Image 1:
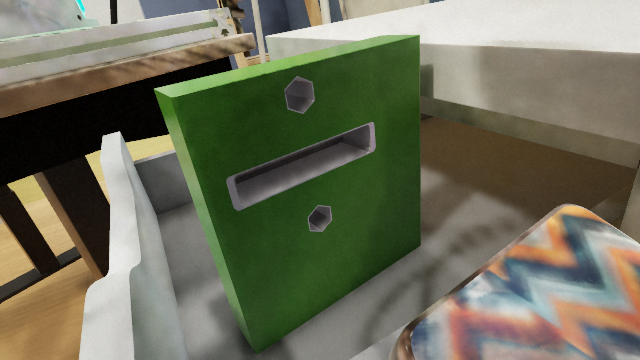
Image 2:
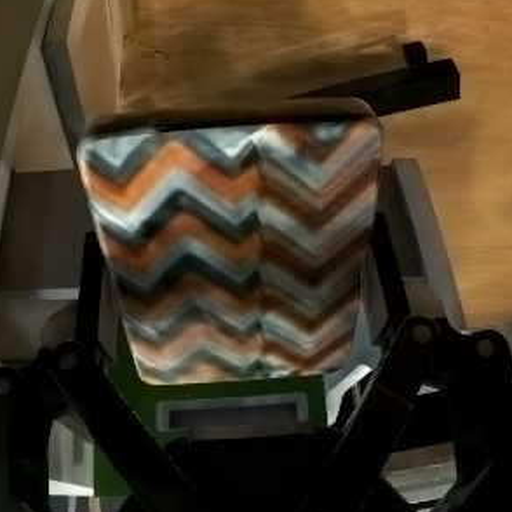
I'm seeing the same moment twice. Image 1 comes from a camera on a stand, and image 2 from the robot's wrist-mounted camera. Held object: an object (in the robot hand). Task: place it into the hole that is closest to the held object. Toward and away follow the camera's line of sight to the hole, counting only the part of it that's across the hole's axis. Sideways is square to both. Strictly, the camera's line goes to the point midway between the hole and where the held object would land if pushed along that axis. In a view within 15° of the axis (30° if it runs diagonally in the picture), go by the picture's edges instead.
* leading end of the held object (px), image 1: (485, 266)
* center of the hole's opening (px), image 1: (311, 162)
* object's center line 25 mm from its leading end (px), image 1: (571, 343)
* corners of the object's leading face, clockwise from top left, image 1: (397, 330), (566, 198), (541, 226), (383, 353)
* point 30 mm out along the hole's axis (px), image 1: (347, 180)
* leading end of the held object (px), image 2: (243, 367)
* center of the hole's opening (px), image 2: (231, 412)
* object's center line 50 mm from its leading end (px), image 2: (238, 272)
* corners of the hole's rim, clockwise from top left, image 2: (162, 402), (300, 393), (303, 420), (162, 429)
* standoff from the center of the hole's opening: 102 mm
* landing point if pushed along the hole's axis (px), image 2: (246, 412)
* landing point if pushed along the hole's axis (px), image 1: (297, 166)
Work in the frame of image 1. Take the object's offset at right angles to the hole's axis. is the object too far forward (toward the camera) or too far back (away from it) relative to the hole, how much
too far forward, 7 mm
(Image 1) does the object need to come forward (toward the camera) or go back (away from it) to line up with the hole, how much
back, 7 mm
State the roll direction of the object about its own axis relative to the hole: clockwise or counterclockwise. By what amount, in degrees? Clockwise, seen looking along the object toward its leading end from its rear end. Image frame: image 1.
0°
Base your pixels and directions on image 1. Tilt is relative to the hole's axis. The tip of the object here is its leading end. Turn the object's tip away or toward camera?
away
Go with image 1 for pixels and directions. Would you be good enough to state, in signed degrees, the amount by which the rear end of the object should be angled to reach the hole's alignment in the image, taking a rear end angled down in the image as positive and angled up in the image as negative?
-16°
